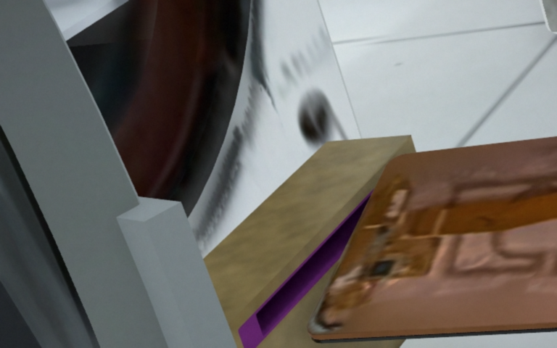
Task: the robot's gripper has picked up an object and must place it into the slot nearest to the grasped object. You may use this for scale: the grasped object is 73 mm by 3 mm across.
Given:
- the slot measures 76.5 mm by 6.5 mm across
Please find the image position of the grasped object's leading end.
(350, 244)
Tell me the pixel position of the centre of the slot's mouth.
(329, 251)
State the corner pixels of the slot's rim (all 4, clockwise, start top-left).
(388, 176), (394, 196), (263, 336), (255, 314)
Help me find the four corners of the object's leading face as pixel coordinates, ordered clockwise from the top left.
(388, 159), (392, 167), (307, 338), (303, 329)
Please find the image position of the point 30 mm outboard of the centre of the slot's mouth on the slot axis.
(425, 248)
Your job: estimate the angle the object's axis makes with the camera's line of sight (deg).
60 degrees
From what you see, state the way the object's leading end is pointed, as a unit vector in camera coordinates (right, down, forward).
[-0.85, 0.09, 0.52]
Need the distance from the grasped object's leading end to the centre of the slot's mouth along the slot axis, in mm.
8 mm
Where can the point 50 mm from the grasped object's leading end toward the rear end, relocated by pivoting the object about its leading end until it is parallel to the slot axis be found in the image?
(518, 238)
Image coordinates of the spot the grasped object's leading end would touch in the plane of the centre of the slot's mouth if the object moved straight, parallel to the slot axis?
(325, 245)
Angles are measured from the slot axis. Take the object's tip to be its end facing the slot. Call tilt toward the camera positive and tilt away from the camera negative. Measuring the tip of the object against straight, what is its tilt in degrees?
+3°
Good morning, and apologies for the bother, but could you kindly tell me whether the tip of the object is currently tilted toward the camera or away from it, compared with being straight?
Toward
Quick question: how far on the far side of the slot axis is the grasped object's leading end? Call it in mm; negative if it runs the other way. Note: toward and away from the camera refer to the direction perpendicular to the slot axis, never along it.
-2
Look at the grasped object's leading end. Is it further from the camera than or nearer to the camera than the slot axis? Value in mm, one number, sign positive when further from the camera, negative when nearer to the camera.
-2
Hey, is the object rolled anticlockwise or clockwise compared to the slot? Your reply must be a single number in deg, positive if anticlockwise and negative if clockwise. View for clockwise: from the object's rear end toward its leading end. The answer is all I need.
12
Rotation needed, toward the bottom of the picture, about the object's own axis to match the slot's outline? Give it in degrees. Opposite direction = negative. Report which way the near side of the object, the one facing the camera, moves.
-12
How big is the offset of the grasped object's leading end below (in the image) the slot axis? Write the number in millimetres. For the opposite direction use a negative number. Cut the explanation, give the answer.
-2
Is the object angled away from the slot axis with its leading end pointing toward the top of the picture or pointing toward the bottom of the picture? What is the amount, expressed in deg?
Down, 2 degrees
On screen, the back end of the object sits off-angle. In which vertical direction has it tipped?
Up
